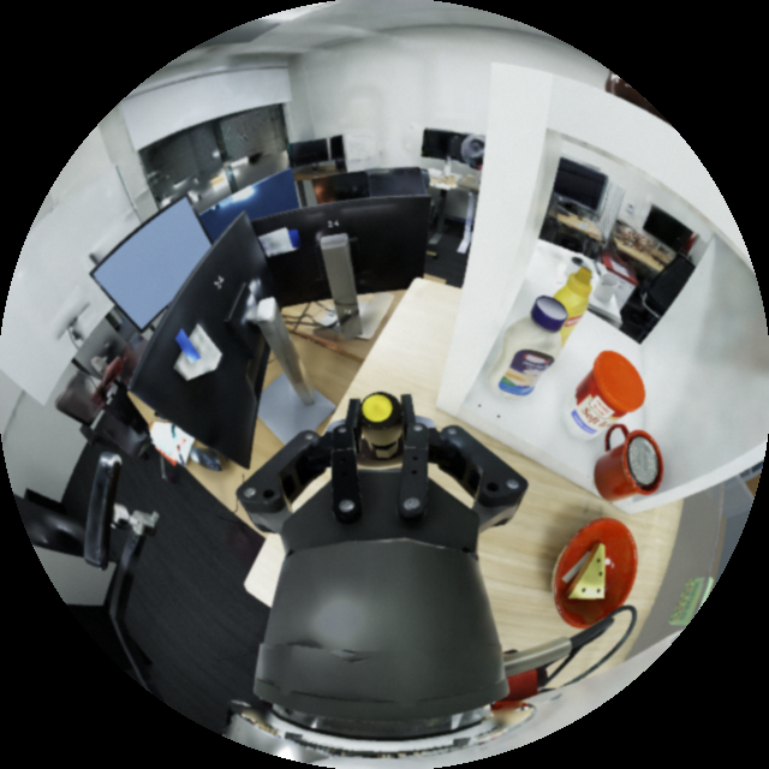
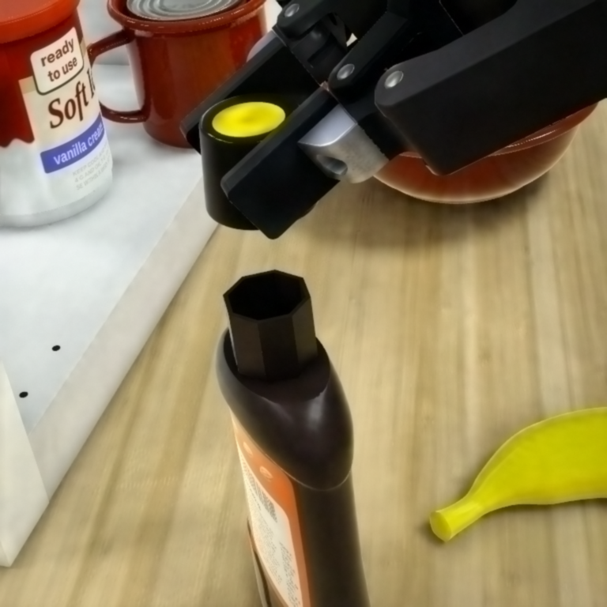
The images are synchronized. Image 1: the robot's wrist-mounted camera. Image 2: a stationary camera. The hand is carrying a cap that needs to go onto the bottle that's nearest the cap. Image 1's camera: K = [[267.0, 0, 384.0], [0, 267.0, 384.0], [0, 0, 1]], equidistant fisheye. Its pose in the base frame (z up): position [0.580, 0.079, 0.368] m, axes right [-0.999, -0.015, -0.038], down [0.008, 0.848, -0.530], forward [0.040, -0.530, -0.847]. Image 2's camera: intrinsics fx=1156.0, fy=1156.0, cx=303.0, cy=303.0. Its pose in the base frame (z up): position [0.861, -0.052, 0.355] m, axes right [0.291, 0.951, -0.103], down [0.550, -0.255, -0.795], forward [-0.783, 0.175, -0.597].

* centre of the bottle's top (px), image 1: [382, 436]
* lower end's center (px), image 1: [381, 425]
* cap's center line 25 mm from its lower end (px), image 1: [380, 410]
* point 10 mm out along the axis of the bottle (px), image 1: [382, 432]
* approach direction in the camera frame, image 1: [0.04, 0.53, 0.85]
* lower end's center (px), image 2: [262, 199]
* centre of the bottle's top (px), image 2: [266, 295]
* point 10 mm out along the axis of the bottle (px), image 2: [262, 268]
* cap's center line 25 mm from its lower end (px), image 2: [251, 119]
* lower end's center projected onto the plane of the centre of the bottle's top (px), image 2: [276, 292]
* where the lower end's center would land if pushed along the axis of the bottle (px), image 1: [383, 440]

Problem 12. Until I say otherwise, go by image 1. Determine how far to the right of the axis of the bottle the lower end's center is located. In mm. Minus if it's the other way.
0.2

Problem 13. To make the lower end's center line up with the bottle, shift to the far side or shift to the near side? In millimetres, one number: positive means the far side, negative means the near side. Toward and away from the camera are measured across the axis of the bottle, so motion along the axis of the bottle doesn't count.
3.2

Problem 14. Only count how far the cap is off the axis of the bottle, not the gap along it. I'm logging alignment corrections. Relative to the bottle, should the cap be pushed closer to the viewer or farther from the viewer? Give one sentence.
It should be pushed farther from the viewer.

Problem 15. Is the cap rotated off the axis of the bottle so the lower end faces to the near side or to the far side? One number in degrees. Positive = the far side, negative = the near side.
1

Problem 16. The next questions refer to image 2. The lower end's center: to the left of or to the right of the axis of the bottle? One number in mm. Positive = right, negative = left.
3.0
